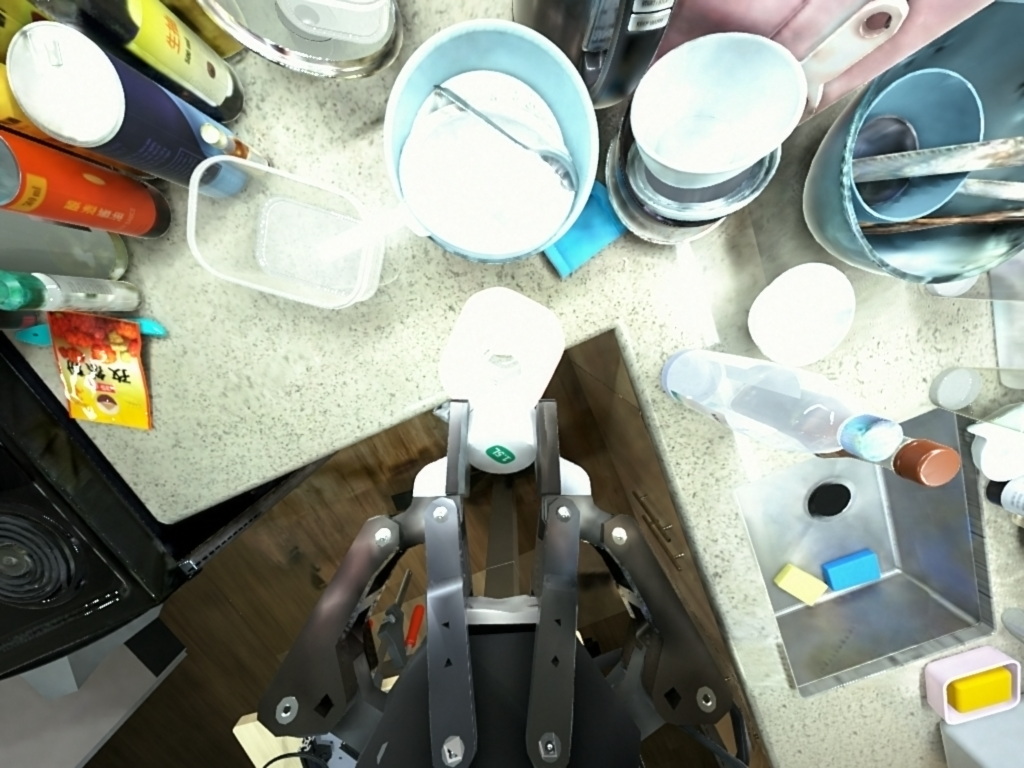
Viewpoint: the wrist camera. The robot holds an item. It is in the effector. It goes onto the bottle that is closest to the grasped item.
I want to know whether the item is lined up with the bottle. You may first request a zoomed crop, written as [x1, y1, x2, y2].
[400, 280, 580, 460]
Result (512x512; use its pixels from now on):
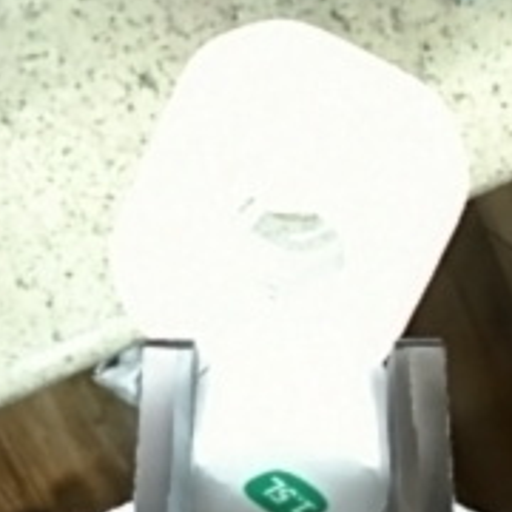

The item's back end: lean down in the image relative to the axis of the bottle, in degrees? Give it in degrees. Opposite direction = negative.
29

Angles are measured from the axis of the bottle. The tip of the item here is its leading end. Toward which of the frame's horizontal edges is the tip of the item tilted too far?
Toward the top edge

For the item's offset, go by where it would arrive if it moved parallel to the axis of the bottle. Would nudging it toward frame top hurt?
No

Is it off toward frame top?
No

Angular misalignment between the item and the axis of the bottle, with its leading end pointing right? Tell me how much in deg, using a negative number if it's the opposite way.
0
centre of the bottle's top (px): (291, 266)
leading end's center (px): (288, 385)
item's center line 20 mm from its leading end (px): (287, 488)
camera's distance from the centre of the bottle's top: 16.2 cm

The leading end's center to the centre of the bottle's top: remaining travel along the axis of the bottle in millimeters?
Hard to tell from nearly end-on: roughly 16 to 33 mm. A side view would settle it.
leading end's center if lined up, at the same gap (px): (290, 293)
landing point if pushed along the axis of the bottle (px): (289, 346)
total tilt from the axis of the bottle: 29°
